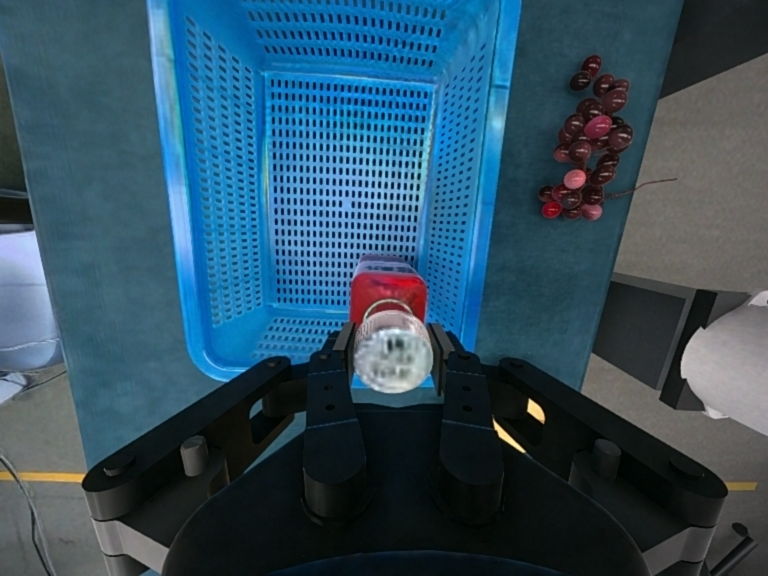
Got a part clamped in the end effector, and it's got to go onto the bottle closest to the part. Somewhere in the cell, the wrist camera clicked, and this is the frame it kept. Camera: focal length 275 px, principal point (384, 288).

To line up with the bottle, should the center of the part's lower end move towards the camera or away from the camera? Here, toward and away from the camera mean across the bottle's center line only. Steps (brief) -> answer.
Leading end at (391, 343), bottle at (390, 335)
Gap along the axis ≈ 18.4 mm
Pushed straight on, it lands at (389, 330)
Its miss has a component of 5.4 px towards the camera
Scale that way ≈ 1.55 px/mm
Offset = 5.4 / 1.55 = 3.5 mm
=> Away
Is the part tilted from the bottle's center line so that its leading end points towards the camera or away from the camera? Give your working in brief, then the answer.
If it were straight, the part would be seen about 25° from end-on
It's seen about 34° from end-on
Its back end leans 34 - 25 = 9° away from the camera, so its leading end points towards the camera
=> Towards
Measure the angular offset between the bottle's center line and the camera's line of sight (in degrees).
23 deg
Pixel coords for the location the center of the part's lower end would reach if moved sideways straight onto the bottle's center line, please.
(392, 349)
